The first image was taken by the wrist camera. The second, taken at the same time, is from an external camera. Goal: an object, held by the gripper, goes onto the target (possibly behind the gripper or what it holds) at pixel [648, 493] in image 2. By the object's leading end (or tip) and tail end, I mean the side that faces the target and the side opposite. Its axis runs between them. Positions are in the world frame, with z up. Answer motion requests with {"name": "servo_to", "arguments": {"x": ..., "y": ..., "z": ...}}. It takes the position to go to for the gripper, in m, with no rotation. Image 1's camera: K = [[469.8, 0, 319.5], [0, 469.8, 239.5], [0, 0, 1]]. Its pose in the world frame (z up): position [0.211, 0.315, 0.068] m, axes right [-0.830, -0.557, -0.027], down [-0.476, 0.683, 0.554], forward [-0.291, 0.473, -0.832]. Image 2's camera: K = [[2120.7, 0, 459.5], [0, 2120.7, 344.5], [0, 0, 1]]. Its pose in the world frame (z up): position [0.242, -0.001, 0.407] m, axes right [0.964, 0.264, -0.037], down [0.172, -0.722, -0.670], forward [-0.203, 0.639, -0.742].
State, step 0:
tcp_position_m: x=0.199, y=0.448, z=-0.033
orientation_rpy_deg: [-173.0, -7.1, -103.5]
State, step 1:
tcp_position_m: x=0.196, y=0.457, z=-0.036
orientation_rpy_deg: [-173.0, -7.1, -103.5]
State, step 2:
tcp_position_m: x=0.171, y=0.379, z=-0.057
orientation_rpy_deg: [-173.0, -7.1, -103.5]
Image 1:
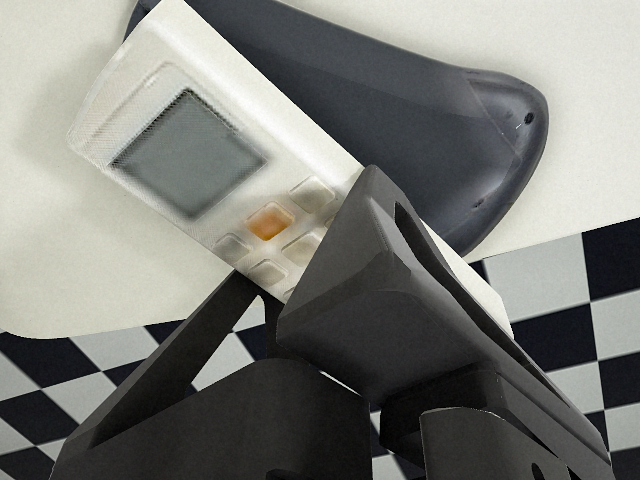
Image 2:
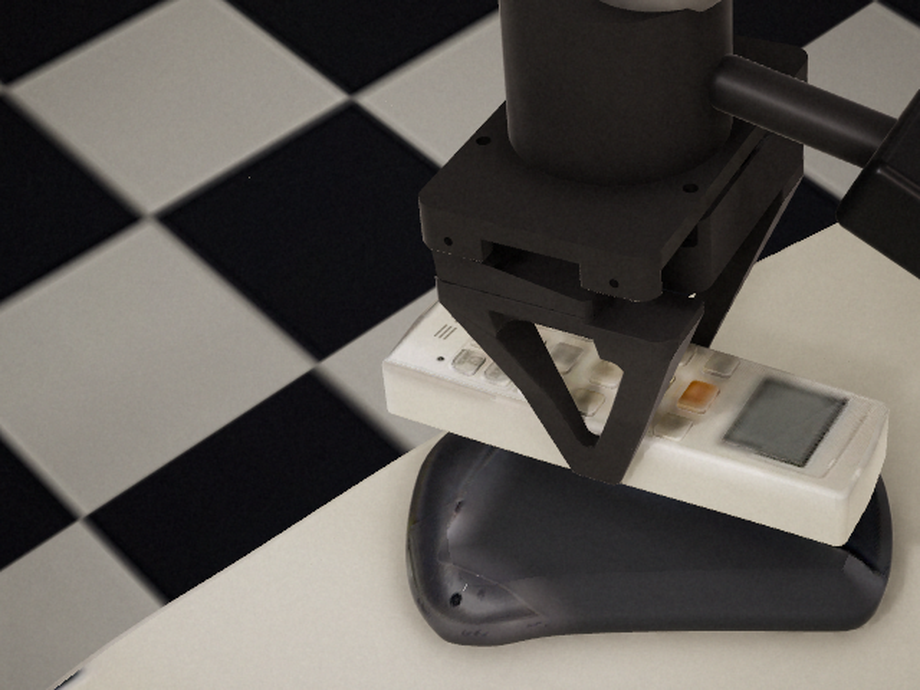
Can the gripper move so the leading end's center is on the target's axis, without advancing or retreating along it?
{"name": "servo_to", "arguments": {"x": 0.177, "y": 0.369, "z": -0.057}}
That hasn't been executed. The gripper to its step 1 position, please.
{"name": "servo_to", "arguments": {"x": 0.196, "y": 0.457, "z": -0.036}}
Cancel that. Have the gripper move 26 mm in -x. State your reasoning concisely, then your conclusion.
Now at x=0.171, y=0.379, z=-0.057
Move by x=-0.026, y=0.000, z=0.000
x: 0.171 - 0.026 = 0.145
y: 0.379 + 0.000 = 0.379
z: -0.057 + 0.000 = -0.057
Final answer: {"name": "servo_to", "arguments": {"x": 0.145, "y": 0.379, "z": -0.057}}
